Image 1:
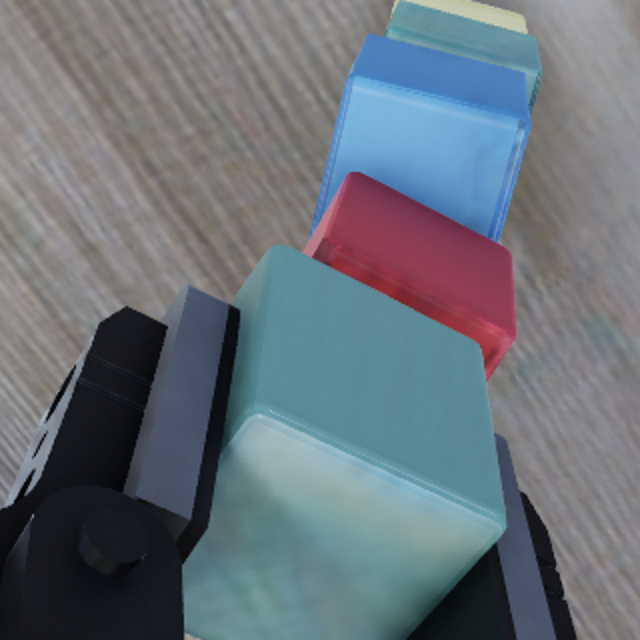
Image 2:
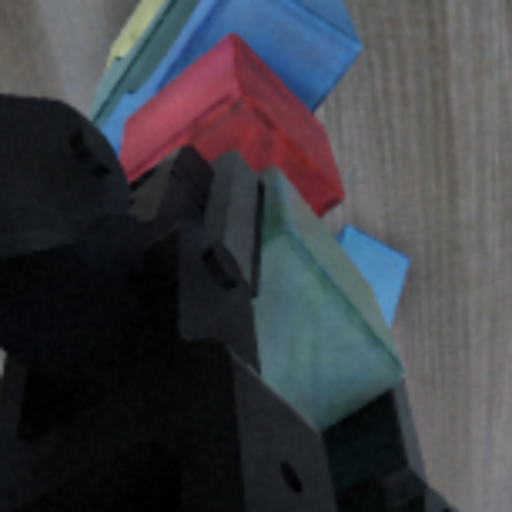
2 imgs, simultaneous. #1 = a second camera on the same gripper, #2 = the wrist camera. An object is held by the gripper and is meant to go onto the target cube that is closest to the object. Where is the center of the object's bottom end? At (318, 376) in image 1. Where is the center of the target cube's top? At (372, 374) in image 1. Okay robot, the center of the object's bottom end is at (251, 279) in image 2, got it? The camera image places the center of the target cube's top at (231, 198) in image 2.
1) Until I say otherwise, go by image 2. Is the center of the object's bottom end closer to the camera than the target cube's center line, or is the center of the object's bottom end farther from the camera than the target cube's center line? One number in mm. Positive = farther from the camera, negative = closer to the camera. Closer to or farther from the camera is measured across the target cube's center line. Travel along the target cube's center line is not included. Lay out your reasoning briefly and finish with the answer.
Image 2: leading end at (251, 279), target cube at (231, 198)
Image 1: leading end at (318, 376), target cube at (372, 374)
Let g be the gap along the axis, d the offset away from image 2's camera, and s the offset to the right in image 2
s ≈ 1.9 mm
In image 2 it looks 13.6 mm out along the axis: 0.51 g + 0.86 d - 0.01 s = 13.6
In image 1 it looks 1.5 mm out along the axis: 0.5 g - 0.7 d + 0.51 s = 1.5
Solving: g = 12.7 mm, d = 8.3 mm
Final answer: 8.3
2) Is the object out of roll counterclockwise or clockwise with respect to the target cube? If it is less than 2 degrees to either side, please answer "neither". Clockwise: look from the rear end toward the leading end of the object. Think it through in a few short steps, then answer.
Across its leading end, its midline runs from (178, 328) to (327, 226)
Matched to the target cube, that would run from (183, 334) to (322, 220)
So it's rolled about 5° clockwise
Final answer: clockwise
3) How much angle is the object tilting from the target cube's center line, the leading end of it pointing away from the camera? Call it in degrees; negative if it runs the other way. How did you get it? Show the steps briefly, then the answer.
Leading end at (251, 279)
20 mm back along its center line: (258, 337)
If it were straight, that would be at (260, 359)
The difference has a component of 20.1 px closer to the camera
At about 5.19 px/mm, that's 20.1 / 5.19 = 3.9 mm
Its rear end leans asin(3.9 / 20) = 11° that way, so its leading end points farther from the camera
Final answer: 11
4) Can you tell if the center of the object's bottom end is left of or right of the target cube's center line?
right
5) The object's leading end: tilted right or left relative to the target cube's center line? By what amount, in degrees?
0 degrees
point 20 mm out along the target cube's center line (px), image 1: (355, 460)
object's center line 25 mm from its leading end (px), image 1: (303, 537)
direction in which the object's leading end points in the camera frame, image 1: [-0.03, -0.43, 0.90]
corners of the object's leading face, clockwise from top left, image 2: (122, 265), (274, 157), (376, 290), (230, 387)
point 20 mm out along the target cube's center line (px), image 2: (237, 265)
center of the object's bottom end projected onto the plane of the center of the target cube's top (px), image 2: (246, 237)
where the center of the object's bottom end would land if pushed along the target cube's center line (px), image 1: (332, 328)
